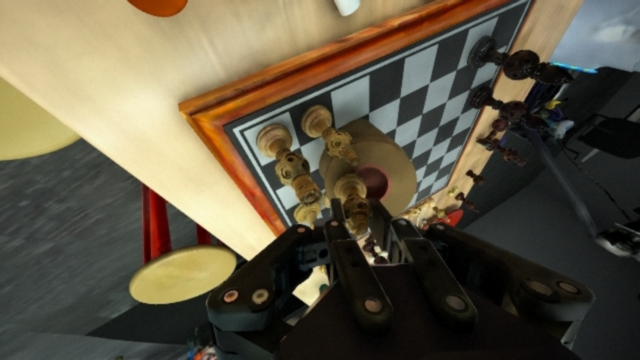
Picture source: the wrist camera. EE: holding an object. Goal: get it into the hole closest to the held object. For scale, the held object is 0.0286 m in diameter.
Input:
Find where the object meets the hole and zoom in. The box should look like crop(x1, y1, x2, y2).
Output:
crop(290, 140, 420, 270)
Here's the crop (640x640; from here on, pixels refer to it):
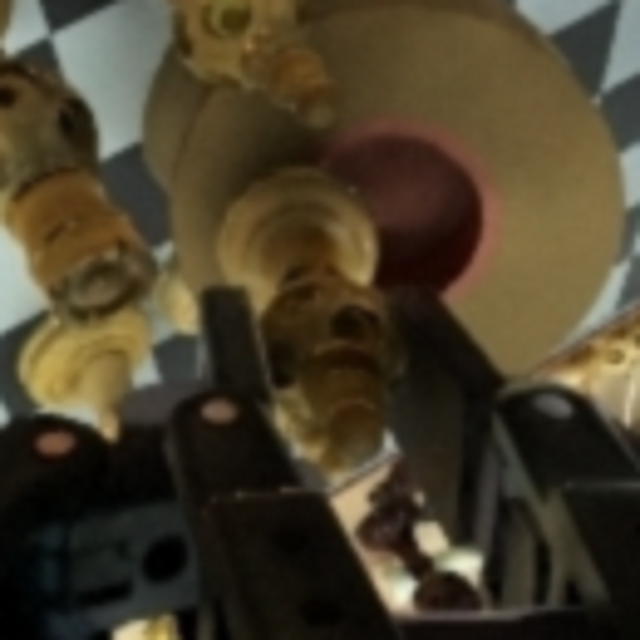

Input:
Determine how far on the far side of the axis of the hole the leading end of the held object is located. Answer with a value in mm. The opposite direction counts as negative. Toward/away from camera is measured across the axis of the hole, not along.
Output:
+2

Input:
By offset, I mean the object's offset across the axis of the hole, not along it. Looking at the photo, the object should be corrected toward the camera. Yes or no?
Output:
Yes

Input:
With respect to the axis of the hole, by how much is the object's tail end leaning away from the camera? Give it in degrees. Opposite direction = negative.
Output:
-3

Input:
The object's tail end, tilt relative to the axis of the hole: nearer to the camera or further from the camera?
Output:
nearer

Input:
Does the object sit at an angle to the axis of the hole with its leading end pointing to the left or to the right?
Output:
left

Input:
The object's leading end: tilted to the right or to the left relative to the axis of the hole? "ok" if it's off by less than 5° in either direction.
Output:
left
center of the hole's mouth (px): (388, 222)
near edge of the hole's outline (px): (390, 134)
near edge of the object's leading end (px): (294, 161)
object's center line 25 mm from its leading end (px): (314, 294)
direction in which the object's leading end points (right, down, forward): [0.01, -0.33, 0.94]
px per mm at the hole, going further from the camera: 5.1
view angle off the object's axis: 22°
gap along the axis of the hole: 3 mm
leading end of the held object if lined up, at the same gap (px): (389, 229)
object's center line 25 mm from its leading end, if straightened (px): (288, 301)
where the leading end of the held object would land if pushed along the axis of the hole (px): (296, 230)
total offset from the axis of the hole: 17 mm
